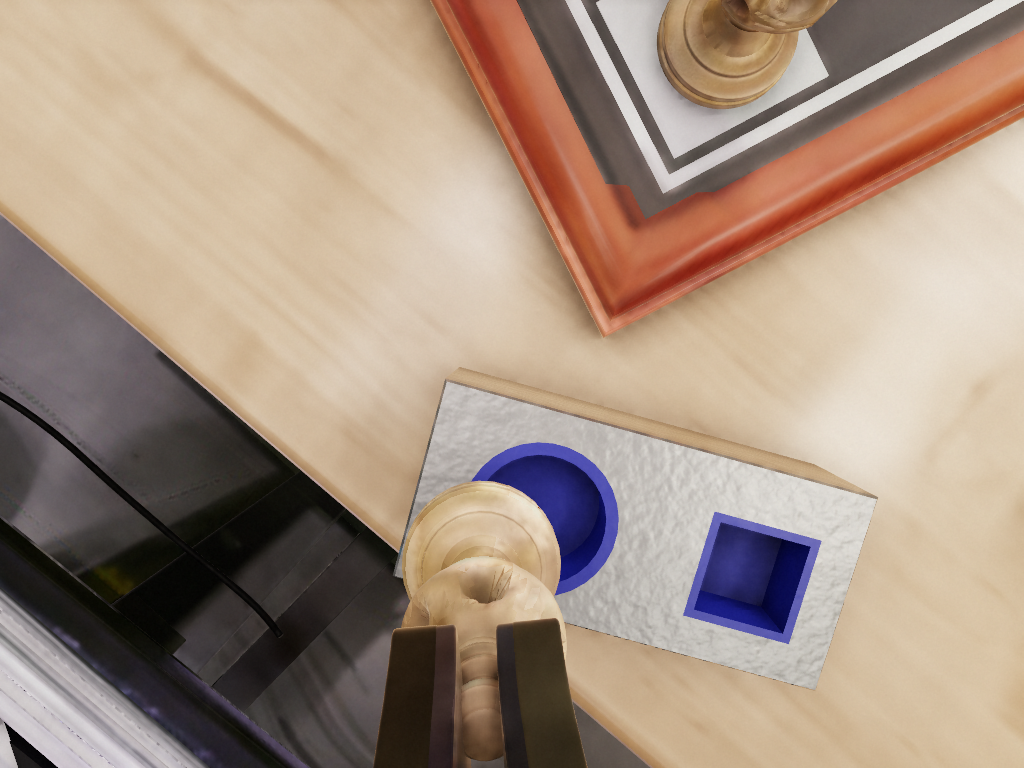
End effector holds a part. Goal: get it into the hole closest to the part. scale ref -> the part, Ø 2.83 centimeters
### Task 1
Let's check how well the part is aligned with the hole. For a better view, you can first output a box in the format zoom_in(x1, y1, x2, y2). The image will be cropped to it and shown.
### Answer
zoom_in(100, 208, 660, 768)
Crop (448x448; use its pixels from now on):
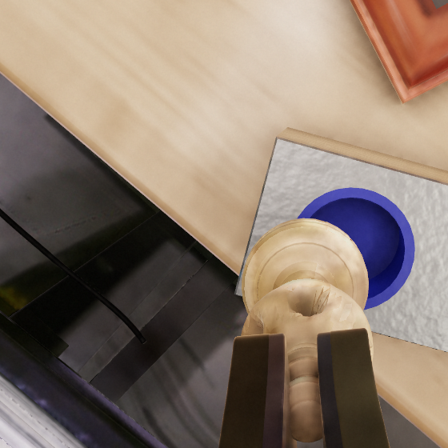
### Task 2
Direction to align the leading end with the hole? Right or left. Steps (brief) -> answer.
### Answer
Leading end at (305, 278), hole at (351, 249)
Gap along the axis ≈ 27.1 mm
Pushed straight in, it lands at (310, 247)
Its miss has a component of 41.1 px left
Scale that way ≈ 3.62 px/mm
Offset = 41.1 / 3.62 = 11.4 mm
Answer: Right
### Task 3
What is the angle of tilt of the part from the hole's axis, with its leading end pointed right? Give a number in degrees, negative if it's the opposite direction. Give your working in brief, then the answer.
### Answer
Leading end at (305, 278)
50 mm back along its center line: (304, 362)
If it were straight, that would be at (286, 381)
The difference has a component of 16.3 px right
At about 6.61 px/mm, that's 16.3 / 6.61 = 2.5 mm
Its tail end leans asin(2.5 / 50) = 3° that way, so its leading end points left
Answer: -3
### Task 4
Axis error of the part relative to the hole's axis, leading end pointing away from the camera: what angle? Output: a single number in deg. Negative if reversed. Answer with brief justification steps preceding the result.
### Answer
If it were straight, the part would be seen about 18° from end-on
It's seen about 14° from end-on
Its tail end leans 18 - 14 = 4° toward the camera, so its leading end points away from the camera
Answer: 4
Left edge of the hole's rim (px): (298, 247)
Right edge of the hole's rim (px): (404, 252)
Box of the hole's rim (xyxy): [299, 197, 404, 301]
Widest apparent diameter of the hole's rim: 106 px
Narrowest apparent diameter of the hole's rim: 103 px
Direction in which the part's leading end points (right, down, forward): [-0.04, -0.03, 1.00]
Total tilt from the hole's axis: 5 deg
